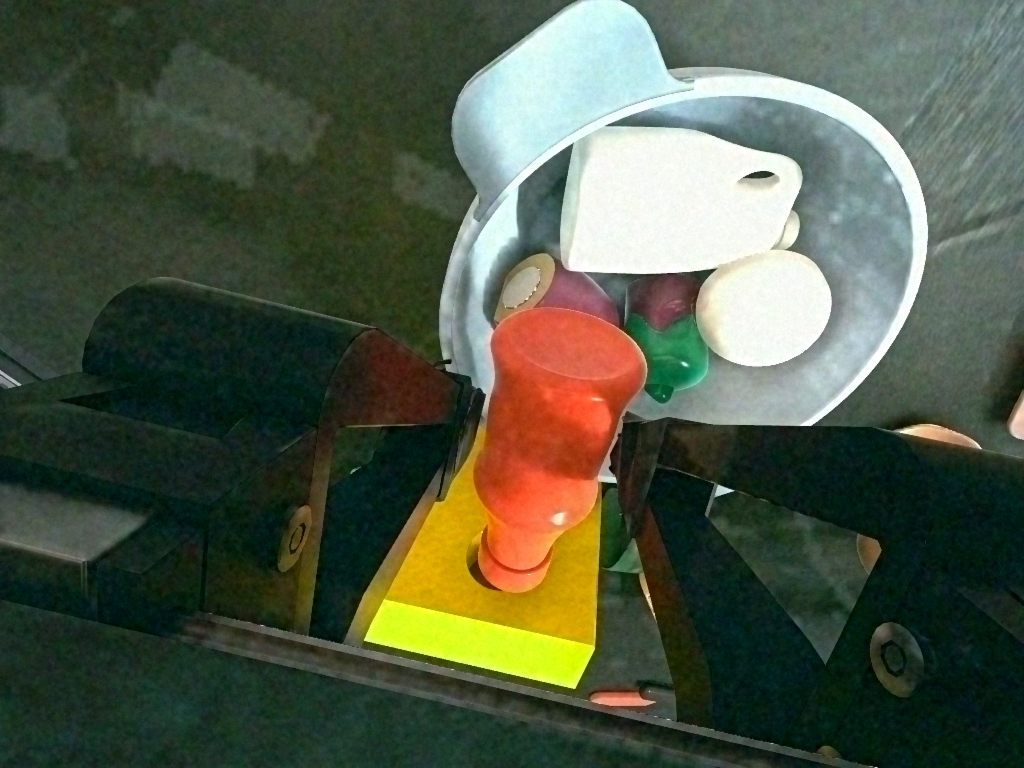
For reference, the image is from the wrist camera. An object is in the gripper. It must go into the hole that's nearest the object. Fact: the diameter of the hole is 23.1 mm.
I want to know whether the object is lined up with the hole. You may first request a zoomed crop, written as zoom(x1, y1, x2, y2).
zoom(340, 310, 790, 760)
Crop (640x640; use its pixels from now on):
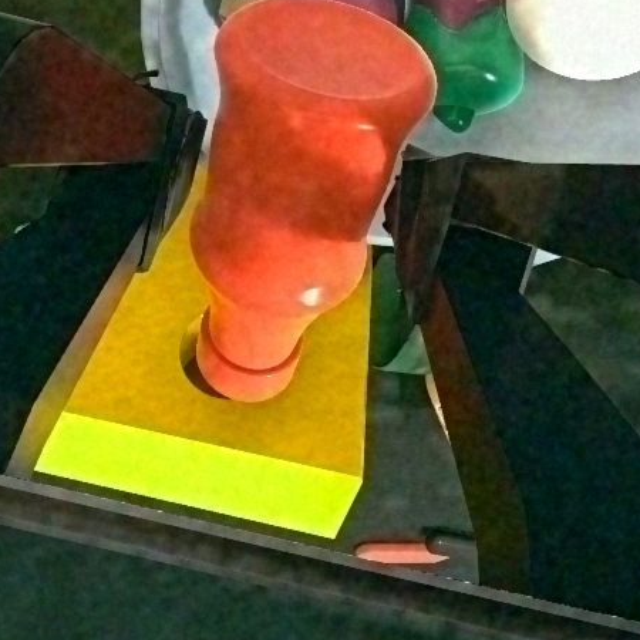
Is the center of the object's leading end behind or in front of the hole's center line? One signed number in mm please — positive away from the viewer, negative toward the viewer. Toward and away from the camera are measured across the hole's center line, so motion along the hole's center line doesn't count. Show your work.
Leading end at (245, 358), hole at (228, 351)
Gap along the axis ≈ 20.1 mm
Pushed straight in, it lands at (237, 404)
Its miss has a component of 50.7 px toward the viewer
Scale that way ≈ 4.15 px/mm
Offset = 50.7 / 4.15 = 12.2 mm
So: -12.2
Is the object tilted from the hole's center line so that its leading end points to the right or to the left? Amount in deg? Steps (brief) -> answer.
Leading end at (245, 358)
50 mm back along its center line: (293, 177)
If it were straight, that would be at (271, 194)
The difference has a component of 20.7 px to the right
At about 6.31 px/mm, that's 20.7 / 6.31 = 3.3 mm
Its tail end leans asin(3.3 / 50) = 4° that way, so its leading end points to the left
So: Left, 4°
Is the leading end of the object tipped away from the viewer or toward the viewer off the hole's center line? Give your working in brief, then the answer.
Leading end at (245, 358)
50 mm back along its center line: (293, 177)
If it were straight, that would be at (271, 194)
The difference has a component of 22.3 px away from the viewer
At about 4.65 px/mm, that's 22.3 / 4.65 = 4.8 mm
Its tail end leans asin(4.8 / 50) = 6° that way, so its leading end points toward the viewer
So: Toward
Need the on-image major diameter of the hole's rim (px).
98 px
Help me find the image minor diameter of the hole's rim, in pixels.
90 px
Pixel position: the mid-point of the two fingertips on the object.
(295, 150)
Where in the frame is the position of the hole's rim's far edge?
(234, 308)
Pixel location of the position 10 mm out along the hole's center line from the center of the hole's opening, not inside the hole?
(231, 328)
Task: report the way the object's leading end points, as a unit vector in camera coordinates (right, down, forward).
[-0.16, 0.80, 0.58]
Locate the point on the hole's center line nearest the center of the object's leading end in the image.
(234, 303)
